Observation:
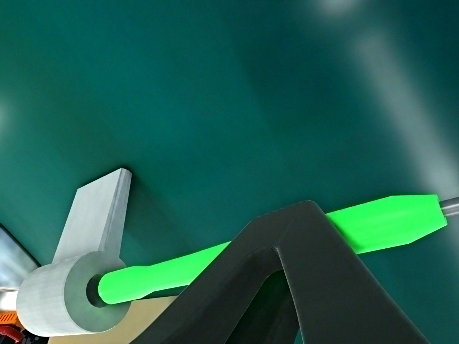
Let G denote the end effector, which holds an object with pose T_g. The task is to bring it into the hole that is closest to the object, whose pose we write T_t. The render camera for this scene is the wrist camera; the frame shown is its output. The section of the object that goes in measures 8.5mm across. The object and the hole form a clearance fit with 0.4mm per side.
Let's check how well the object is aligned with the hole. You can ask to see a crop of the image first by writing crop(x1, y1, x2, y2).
crop(60, 234, 170, 344)
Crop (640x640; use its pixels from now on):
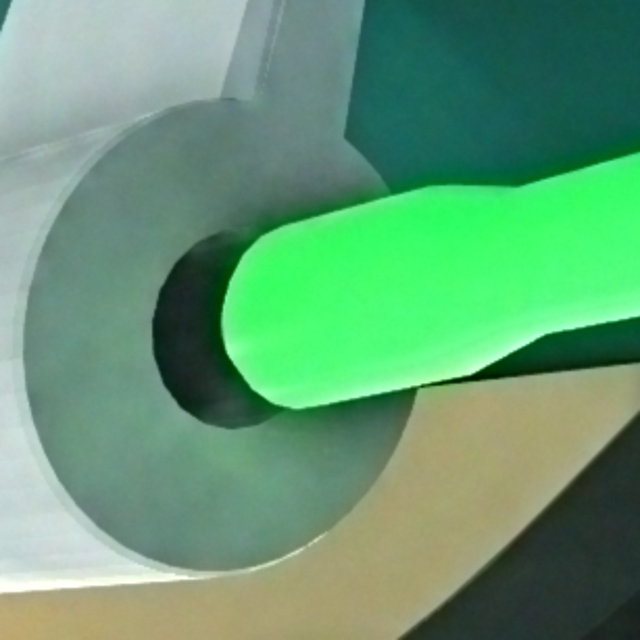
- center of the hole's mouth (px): (240, 327)
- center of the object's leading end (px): (266, 323)
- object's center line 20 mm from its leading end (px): (553, 255)
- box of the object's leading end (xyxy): [204, 249, 324, 397]
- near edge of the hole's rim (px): (151, 343)
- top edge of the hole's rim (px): (231, 228)
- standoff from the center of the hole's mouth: 1.5 mm
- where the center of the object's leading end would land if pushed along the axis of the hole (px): (248, 326)
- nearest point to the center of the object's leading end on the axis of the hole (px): (257, 323)
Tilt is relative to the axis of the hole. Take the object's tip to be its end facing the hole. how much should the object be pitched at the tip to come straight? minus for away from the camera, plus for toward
-4°
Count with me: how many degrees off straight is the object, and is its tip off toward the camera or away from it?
4 degrees, toward the camera.
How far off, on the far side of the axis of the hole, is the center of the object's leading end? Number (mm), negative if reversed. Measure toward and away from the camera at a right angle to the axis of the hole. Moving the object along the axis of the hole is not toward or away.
0.5
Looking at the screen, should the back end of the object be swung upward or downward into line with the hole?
downward
